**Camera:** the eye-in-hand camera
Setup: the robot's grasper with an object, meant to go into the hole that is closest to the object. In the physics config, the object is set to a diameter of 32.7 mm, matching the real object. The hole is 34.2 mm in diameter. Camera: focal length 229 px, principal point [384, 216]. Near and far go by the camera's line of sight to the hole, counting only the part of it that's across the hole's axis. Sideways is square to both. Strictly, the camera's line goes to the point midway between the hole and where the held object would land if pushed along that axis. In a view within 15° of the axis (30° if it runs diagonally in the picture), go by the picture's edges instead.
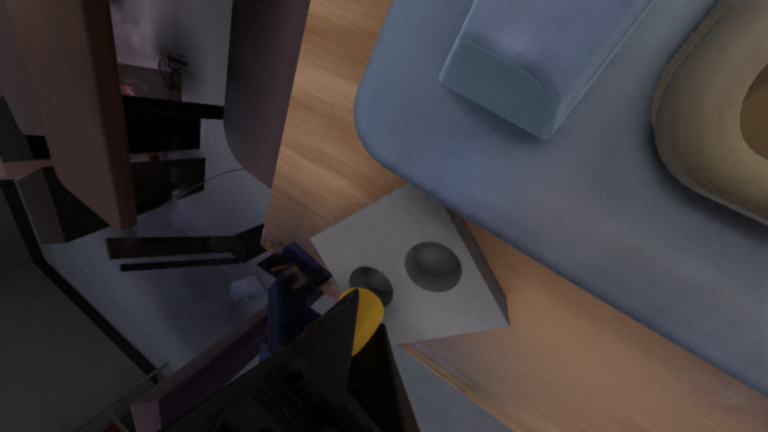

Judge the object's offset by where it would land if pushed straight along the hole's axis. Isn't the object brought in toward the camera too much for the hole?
No
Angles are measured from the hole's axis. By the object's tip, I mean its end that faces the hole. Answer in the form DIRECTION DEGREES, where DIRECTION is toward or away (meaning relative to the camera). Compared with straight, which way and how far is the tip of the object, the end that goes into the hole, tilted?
away 6
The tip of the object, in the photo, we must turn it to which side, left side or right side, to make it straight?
right
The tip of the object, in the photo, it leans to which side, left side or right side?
left
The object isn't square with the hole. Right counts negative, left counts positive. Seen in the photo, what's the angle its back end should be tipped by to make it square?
9°
